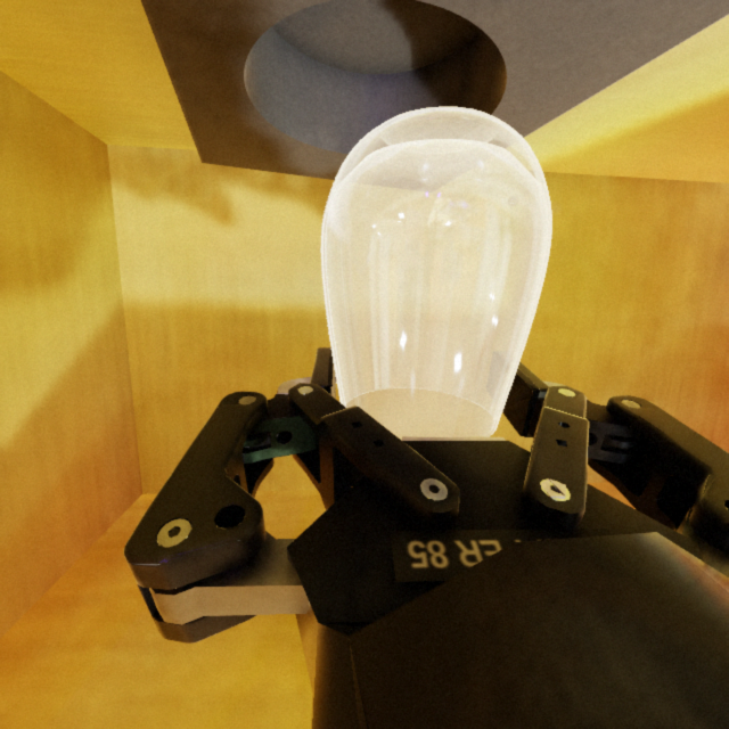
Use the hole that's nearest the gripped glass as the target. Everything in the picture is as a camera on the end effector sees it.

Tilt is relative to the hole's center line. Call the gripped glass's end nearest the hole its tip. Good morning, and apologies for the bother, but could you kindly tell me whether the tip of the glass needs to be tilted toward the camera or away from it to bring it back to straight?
Away
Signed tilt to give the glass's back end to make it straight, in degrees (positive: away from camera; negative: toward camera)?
-4.4°
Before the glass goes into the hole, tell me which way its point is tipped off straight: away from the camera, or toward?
Toward
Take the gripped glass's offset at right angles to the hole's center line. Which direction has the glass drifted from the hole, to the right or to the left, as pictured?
It has drifted to the right.
